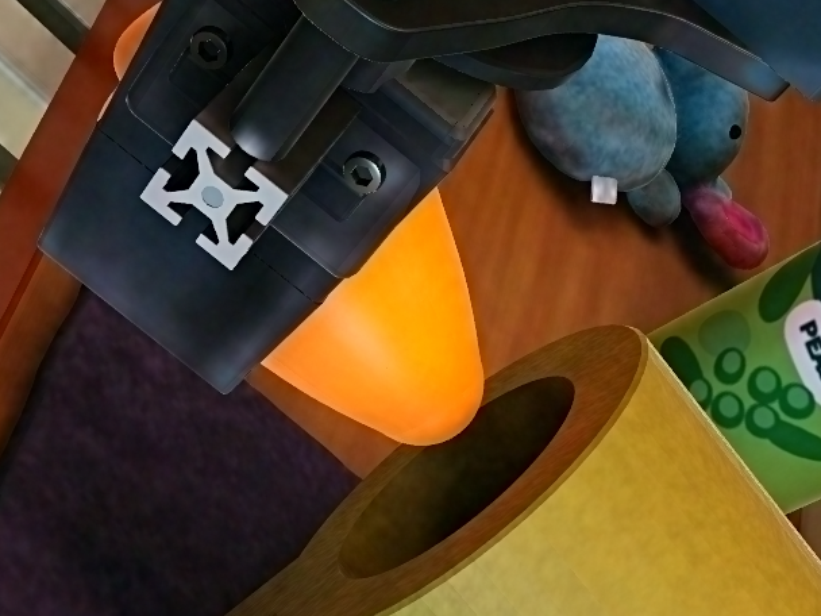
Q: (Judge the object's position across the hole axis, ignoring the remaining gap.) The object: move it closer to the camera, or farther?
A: Farther
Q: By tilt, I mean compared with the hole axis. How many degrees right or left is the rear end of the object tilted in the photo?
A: 2.0° right.
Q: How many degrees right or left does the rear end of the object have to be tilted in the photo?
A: 2.0° left.
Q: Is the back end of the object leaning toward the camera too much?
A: Yes
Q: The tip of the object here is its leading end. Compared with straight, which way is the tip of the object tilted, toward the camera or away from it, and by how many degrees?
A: Away from the camera, 5.9°
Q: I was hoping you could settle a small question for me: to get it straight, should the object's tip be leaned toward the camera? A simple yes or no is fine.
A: Yes
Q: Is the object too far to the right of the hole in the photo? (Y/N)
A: Y
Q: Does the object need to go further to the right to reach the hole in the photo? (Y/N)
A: N
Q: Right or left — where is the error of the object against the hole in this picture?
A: Right
